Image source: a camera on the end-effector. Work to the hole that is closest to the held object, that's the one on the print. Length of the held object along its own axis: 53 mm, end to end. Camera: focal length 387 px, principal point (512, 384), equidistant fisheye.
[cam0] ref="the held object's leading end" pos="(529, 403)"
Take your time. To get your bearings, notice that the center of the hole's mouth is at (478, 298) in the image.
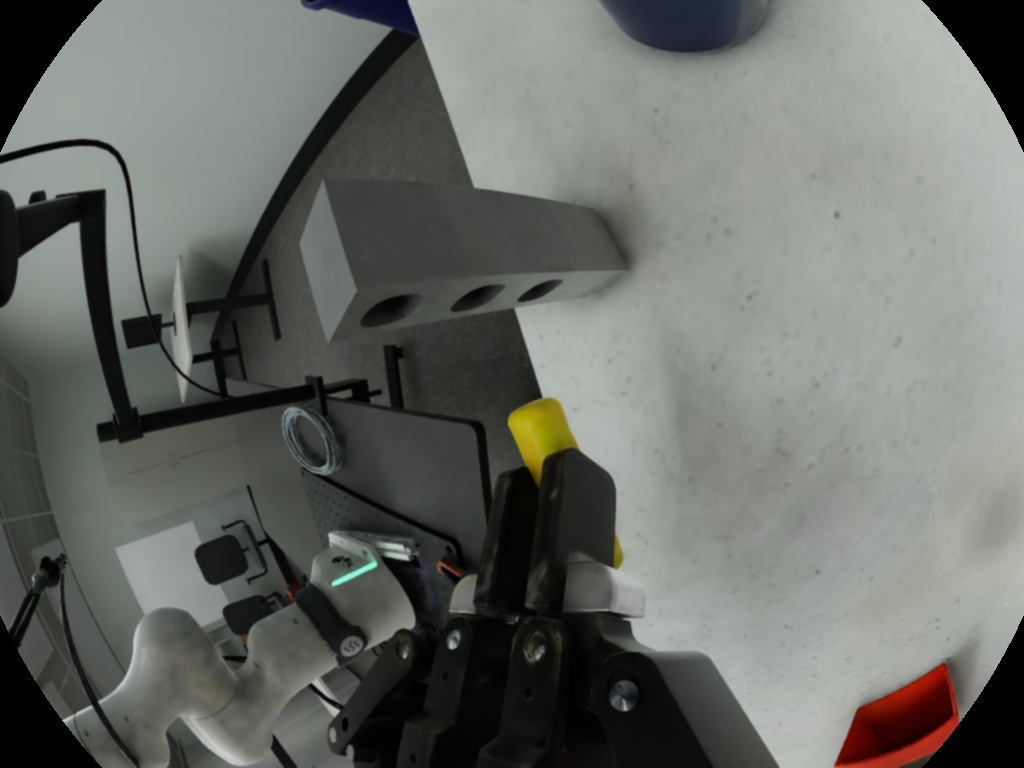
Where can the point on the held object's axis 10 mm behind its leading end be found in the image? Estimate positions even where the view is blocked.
(545, 439)
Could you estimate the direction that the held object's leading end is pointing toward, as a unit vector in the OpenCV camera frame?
[-0.41, -0.91, 0.00]
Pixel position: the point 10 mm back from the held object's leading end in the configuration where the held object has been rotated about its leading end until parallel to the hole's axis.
(545, 439)
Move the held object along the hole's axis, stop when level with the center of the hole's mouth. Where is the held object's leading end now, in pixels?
(479, 293)
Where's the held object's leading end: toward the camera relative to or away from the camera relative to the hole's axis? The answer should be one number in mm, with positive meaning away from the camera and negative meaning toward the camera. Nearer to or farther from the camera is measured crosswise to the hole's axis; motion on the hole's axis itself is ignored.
-3.5
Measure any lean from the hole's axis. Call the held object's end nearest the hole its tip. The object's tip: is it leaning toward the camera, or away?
toward
